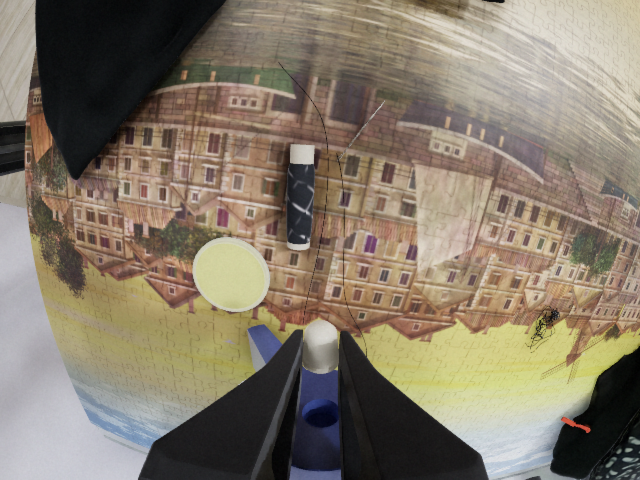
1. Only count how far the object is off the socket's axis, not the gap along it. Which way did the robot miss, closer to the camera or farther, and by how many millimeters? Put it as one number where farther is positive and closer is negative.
+5 mm
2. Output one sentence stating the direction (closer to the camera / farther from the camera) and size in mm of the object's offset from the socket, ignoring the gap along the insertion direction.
The object is 5 mm farther from the camera.
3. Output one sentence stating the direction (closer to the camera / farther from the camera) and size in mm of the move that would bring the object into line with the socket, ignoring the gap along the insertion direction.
Move it 5 mm closer to the camera.
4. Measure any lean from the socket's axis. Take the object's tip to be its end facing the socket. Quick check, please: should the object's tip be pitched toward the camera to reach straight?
Yes
